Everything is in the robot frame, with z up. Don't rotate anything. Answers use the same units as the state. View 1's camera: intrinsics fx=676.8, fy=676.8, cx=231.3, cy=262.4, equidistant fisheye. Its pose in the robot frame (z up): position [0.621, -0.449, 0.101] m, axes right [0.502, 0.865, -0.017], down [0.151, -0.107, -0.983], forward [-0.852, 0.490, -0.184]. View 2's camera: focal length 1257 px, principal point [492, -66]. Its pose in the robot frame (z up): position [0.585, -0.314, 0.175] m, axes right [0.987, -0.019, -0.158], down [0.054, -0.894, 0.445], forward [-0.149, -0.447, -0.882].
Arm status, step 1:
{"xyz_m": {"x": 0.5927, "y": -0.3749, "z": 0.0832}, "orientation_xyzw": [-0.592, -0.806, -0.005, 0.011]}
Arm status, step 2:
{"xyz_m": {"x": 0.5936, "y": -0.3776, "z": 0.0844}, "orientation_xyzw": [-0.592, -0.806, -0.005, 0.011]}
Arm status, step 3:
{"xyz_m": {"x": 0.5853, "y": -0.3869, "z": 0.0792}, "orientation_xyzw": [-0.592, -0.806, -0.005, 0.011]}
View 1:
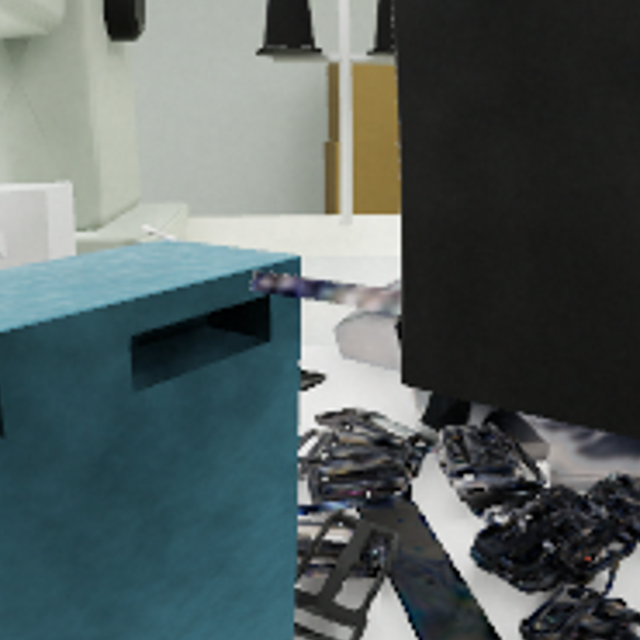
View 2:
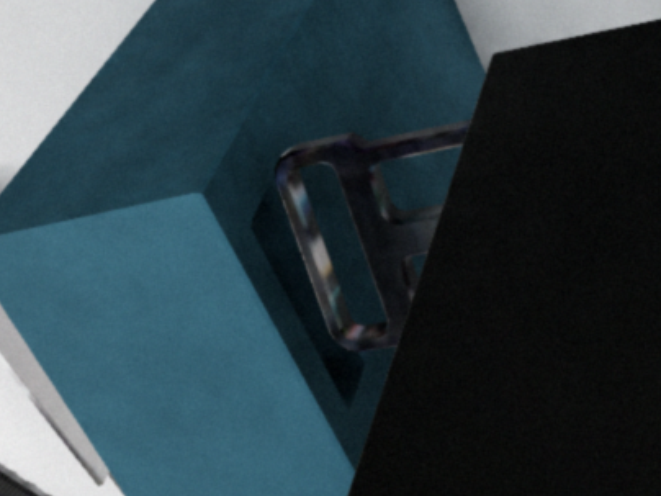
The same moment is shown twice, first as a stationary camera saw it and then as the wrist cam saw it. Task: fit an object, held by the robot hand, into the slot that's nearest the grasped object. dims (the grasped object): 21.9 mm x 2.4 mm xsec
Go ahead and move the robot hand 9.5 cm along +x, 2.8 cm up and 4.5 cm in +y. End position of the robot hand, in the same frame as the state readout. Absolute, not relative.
{"x": 0.6803, "y": -0.3419, "z": 0.1072}
